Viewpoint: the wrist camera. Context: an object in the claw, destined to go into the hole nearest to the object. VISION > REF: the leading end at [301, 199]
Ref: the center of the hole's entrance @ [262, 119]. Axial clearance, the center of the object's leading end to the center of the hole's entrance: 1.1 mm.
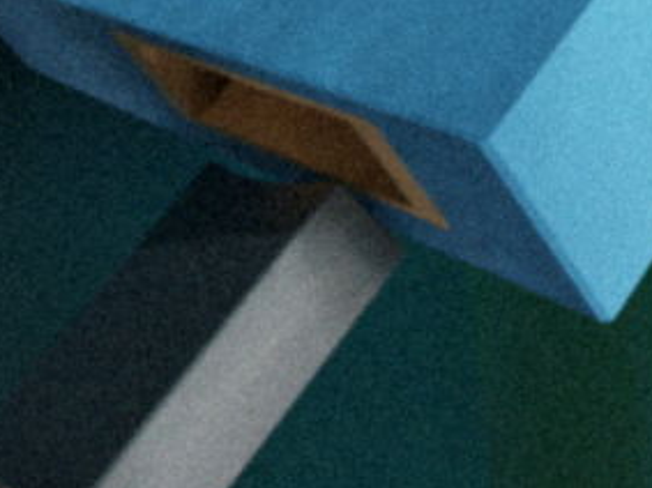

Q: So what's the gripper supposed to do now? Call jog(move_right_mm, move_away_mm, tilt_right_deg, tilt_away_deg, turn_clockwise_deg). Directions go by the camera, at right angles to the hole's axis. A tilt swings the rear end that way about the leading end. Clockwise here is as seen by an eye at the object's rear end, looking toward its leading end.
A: jog(-8.0, -10.5, 0, -1, 18)
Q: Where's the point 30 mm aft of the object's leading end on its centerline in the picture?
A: [103, 443]
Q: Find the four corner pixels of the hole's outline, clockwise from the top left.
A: [132, 42], [349, 121], [415, 209], [195, 117]
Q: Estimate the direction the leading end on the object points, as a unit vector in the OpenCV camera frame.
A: [0.62, -0.69, 0.37]
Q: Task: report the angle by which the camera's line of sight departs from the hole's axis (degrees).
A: 75°
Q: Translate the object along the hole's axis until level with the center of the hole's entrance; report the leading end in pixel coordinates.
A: [308, 191]
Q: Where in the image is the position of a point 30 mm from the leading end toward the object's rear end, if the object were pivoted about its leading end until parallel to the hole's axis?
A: [105, 444]
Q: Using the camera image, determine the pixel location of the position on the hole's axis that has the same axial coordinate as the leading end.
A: [255, 128]
